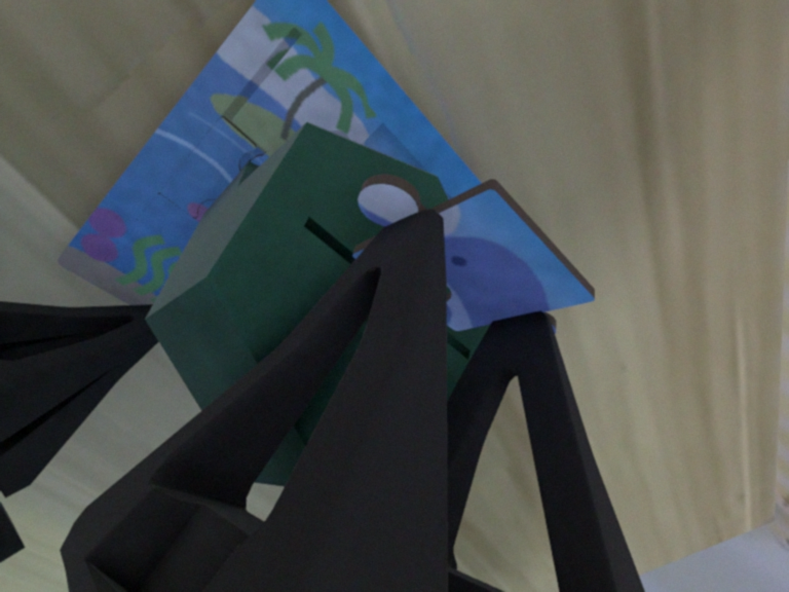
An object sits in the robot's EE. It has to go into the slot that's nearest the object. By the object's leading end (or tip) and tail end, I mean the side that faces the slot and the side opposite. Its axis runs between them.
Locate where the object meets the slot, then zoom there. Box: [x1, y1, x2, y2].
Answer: [240, 50, 720, 530]
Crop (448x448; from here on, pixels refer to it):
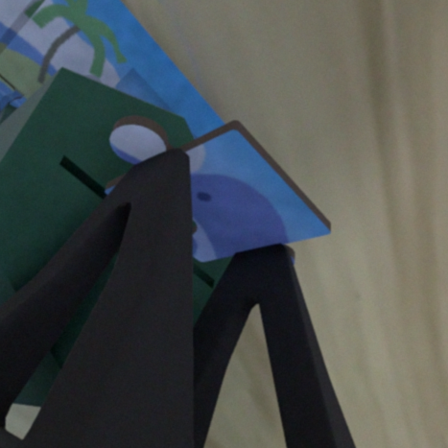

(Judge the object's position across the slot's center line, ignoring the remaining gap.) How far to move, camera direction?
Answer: 3.2 mm away from the camera.

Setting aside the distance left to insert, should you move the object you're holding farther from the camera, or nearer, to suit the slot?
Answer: Farther

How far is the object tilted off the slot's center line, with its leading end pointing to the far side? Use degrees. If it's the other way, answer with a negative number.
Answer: 0

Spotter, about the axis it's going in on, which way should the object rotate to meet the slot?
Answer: Clockwise

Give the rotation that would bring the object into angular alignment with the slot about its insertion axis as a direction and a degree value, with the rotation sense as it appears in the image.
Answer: clockwise 4 deg
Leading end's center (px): (157, 226)
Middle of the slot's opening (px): (147, 230)
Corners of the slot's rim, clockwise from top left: (64, 154), (214, 280), (213, 289), (59, 164)
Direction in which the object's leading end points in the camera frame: [-0.69, 0.23, 0.69]
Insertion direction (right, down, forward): [-0.69, 0.24, 0.69]
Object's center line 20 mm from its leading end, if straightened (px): (215, 206)
